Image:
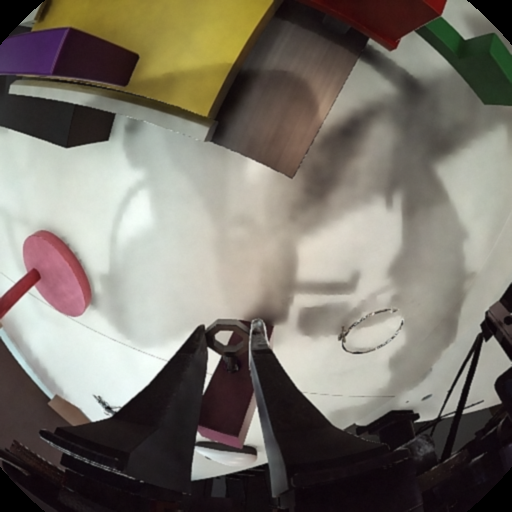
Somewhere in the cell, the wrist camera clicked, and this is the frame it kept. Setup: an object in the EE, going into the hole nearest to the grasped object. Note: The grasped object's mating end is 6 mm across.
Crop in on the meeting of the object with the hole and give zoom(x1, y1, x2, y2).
zoom(180, 300, 280, 400)
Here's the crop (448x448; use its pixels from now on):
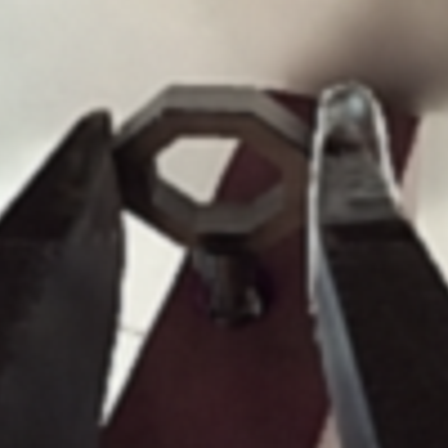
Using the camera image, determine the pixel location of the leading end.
(235,321)
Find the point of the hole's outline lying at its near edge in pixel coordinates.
(241,322)
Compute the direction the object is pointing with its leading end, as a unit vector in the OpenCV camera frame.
[0.01, 0.92, 0.39]
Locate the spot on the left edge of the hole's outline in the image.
(196,296)
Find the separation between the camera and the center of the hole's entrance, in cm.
13.7 cm
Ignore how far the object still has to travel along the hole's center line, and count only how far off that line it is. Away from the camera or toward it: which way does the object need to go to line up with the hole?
away
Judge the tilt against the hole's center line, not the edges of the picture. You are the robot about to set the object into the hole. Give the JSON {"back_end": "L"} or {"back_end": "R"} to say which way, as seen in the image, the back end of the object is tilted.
{"back_end": "R"}
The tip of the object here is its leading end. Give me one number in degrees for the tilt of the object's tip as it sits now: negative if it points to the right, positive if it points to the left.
+2°
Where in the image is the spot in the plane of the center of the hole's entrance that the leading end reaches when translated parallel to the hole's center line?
(238,338)
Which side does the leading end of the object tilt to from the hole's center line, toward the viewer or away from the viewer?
toward
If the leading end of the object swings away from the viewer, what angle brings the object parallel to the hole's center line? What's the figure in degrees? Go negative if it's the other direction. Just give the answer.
6
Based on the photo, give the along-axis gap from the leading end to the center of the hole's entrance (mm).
4.1 mm
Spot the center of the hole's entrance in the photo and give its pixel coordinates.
(235,290)
